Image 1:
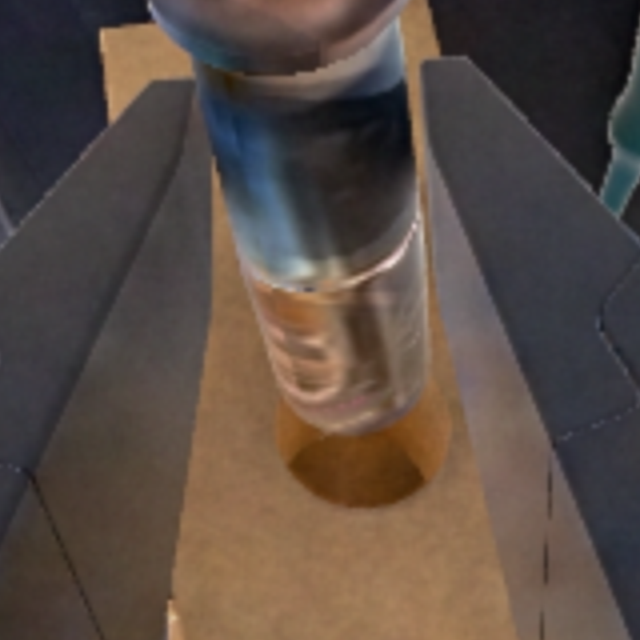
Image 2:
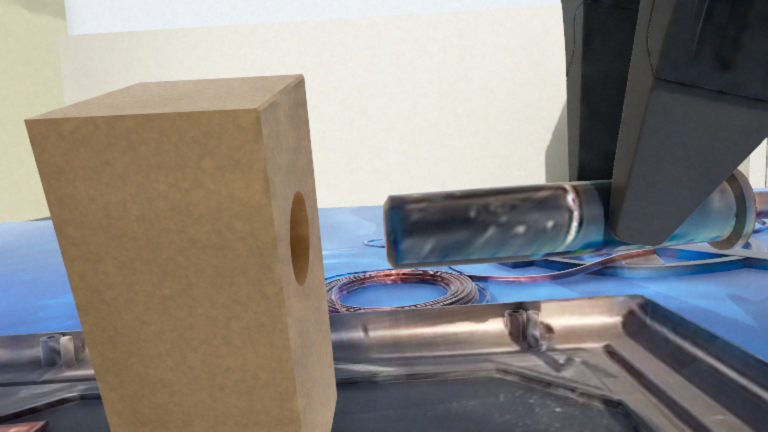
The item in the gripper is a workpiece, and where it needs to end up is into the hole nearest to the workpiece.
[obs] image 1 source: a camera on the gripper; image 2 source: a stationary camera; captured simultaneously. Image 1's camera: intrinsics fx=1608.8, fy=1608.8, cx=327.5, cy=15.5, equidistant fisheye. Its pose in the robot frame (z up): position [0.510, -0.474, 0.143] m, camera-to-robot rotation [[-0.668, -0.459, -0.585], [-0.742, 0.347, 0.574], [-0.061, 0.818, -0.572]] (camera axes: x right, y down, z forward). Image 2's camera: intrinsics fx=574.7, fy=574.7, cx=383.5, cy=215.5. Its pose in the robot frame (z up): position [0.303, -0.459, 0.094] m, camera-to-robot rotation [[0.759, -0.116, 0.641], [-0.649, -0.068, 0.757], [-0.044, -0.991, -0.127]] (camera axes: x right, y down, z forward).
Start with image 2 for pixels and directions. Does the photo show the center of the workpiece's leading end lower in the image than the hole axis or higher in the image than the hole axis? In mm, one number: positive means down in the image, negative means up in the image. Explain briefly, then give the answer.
Leading end at (385, 232), hole at (300, 238)
Gap along the axis ≈ 19.1 mm
Pushed straight in, it lands at (302, 235)
Its miss has a component of 2.5 px up in the image
Scale that way ≈ 4.39 px/mm
Offset = 2.5 / 4.39 = 0.6 mm
=> -0.6
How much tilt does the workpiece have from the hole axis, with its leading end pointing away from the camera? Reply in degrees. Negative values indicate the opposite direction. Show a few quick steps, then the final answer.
If it were straight, the workpiece would be seen about 87° from end-on
It's seen about 93° from end-on
Its back end leans 93 - 87 = 6° away from the camera, so its leading end points towards the camera
=> -6
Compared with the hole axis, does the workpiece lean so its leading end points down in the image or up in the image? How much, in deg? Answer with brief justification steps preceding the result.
Leading end at (385, 232)
50 mm back along its center line: (600, 216)
If it were straight, that would be at (608, 224)
The difference has a component of 8.5 px up in the image
At about 4.4 px/mm, that's 8.5 / 4.4 = 1.9 mm
Its back end leans asin(1.9 / 50) = 2° that way, so its leading end points down in the image
=> 2° down
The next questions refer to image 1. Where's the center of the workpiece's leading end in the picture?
(353, 367)
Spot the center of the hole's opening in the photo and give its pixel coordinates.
(362, 425)
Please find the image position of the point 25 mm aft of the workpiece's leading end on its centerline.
(336, 275)
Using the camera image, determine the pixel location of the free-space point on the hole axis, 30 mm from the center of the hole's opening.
(375, 327)
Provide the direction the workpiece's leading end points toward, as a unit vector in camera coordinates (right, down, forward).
[0.08, 0.56, 0.83]
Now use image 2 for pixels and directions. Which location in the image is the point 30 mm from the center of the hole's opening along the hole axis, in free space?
(433, 233)
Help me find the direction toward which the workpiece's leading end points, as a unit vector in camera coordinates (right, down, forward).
[-1.00, 0.07, -0.04]
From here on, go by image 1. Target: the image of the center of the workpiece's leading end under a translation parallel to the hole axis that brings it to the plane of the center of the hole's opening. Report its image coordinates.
(347, 426)
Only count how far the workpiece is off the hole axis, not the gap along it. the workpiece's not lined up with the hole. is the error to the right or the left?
to the left
